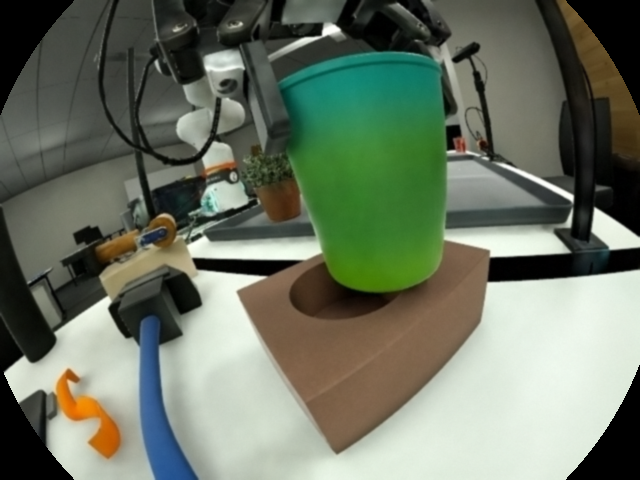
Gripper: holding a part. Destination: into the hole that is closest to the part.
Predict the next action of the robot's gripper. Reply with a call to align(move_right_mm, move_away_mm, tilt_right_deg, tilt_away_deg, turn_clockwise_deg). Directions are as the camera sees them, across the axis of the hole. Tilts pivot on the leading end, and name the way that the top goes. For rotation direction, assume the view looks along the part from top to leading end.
align(-19.3, 2.7, 0, 4, 0)
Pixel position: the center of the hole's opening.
(346, 280)
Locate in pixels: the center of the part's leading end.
(384, 259)
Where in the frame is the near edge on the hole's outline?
(347, 318)
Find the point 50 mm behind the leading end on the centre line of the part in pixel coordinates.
(367, 146)
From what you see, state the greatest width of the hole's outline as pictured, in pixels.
119 px
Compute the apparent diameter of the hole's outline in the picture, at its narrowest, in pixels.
62 px
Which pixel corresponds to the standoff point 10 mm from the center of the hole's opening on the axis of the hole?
(343, 262)
